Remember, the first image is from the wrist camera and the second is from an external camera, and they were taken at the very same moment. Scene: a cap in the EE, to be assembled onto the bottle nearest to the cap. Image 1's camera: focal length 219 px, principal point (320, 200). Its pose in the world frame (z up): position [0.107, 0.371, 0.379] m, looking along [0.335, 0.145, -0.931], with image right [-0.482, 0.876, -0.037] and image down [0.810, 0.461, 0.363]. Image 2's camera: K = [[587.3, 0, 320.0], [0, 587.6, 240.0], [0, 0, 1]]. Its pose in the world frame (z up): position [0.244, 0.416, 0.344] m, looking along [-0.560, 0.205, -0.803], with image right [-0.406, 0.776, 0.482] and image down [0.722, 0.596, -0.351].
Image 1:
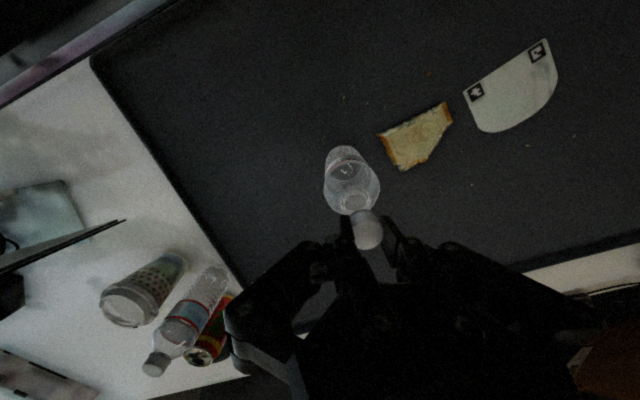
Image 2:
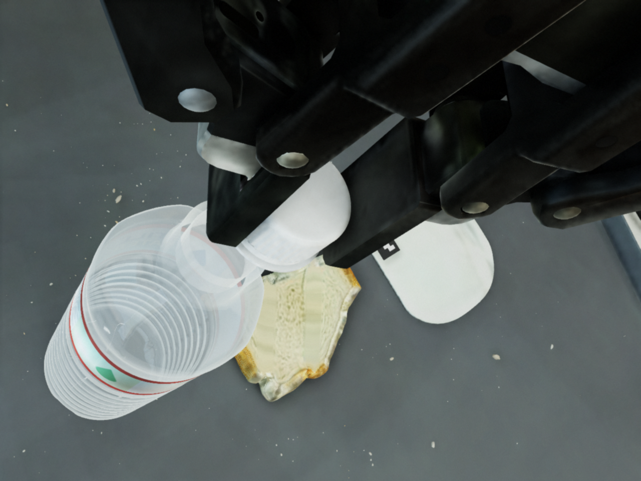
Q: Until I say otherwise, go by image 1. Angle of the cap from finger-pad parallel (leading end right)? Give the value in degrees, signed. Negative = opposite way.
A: 0
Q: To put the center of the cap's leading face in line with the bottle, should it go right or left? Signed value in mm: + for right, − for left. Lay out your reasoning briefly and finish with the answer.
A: Leading end at (362, 224), bottle at (356, 205)
Gap along the axis ≈ 27.8 mm
Pushed straight on, it lands at (358, 210)
Its miss has a component of 0.4 px right
Scale that way ≈ 1.12 px/mm
Offset = 0.4 / 1.12 = 0.4 mm
Final answer: -0.4
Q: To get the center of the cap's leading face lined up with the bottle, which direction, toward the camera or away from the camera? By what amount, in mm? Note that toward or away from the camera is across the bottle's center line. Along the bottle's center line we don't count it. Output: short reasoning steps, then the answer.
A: Image 1: leading end at (362, 224), bottle at (356, 205)
Image 2: leading end at (273, 220), bottle at (227, 242)
Let g be the gap along the axis, d the offset away from image 1's camera, and s the offset to the right in image 1
s ≈ 0.3 mm
In image 1 it looks 15.5 mm out along the axis: 0.4 g + 0.91 d = 15.5
In image 2 it looks 11.8 mm out along the axis: 0.49 g - 0.47 d + 0.73 s = 11.8
Solving: g = 28.1 mm, d = 4.7 mm
Final answer: 4.7 mm toward
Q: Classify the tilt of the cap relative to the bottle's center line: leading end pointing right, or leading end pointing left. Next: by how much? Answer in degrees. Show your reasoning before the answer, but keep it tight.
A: Leading end at (362, 224)
10 mm back along its center line: (364, 230)
If it were straight, that would be at (364, 231)
The difference has a component of 0.4 px right
At about 1.36 px/mm, that's 0.4 / 1.36 = 0.3 mm
Its tail end leans asin(0.3 / 10) = 2° that way, so its leading end points left
Final answer: 2° left
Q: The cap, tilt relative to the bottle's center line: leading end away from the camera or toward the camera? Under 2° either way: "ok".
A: ok
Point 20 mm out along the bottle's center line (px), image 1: (359, 215)
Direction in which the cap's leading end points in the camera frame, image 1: [0.01, -0.35, 0.94]
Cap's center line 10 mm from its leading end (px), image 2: (292, 203)
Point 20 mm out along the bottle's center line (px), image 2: (254, 215)
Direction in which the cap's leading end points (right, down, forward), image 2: [-0.50, 0.36, 0.79]
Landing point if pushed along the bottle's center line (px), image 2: (232, 257)
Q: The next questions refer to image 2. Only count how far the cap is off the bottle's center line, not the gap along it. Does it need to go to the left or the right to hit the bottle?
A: left
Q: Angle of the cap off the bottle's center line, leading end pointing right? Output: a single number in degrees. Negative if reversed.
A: -1
